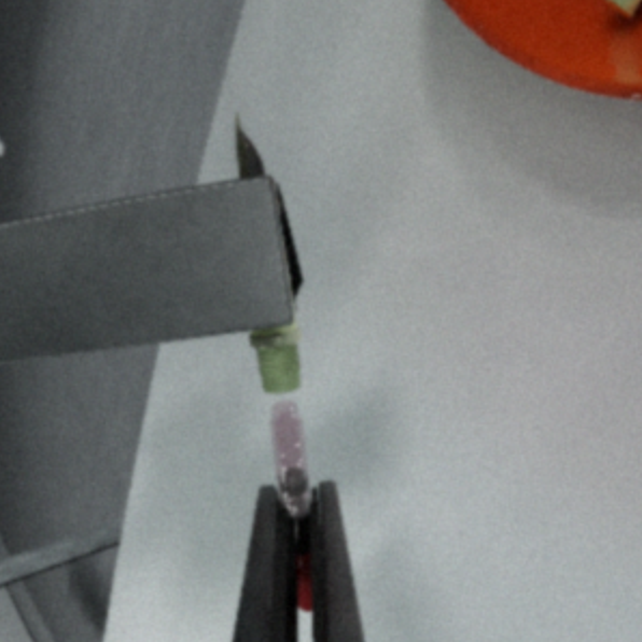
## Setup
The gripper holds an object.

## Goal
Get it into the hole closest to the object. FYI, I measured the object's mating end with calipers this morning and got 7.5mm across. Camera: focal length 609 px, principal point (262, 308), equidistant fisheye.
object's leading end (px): (284, 408)
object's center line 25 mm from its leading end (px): (295, 492)
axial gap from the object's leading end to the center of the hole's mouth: 2 mm
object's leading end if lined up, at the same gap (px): (284, 399)
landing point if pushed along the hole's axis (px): (283, 397)
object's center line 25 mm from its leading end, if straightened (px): (298, 515)

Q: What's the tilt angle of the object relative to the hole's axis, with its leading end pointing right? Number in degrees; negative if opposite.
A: 0

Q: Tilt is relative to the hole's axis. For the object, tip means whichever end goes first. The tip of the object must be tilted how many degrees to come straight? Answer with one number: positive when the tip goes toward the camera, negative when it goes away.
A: -21°

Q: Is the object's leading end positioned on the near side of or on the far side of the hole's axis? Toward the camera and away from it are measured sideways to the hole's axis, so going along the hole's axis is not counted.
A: near side
